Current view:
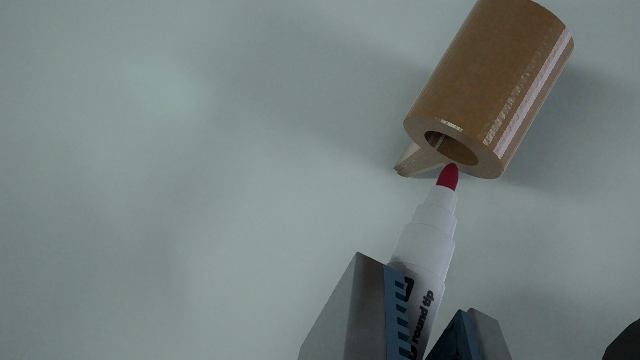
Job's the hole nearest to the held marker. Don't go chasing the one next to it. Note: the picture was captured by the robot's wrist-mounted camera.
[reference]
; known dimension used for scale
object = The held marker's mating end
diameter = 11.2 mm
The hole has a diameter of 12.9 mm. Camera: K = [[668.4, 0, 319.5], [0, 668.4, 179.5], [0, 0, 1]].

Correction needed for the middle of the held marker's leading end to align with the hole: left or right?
Left

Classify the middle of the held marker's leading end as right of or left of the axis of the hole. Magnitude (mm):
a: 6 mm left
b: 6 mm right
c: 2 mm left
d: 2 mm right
d

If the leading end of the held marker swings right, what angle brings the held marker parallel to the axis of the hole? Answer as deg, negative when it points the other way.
10

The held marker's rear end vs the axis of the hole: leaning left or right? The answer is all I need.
Right

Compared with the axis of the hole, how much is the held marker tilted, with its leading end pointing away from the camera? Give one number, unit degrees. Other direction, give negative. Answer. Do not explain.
14

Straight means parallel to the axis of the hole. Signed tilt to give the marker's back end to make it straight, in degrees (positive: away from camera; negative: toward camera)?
+14°

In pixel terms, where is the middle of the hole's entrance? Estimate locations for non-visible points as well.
(450, 148)

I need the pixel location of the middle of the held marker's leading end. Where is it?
(453, 164)

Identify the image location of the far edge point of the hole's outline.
(446, 156)

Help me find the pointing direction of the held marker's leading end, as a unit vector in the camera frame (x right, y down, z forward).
[0.37, -0.83, 0.43]

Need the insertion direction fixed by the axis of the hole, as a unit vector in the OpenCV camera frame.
[0.53, -0.83, 0.19]

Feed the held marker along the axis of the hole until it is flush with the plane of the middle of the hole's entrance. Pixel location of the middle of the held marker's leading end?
(459, 153)
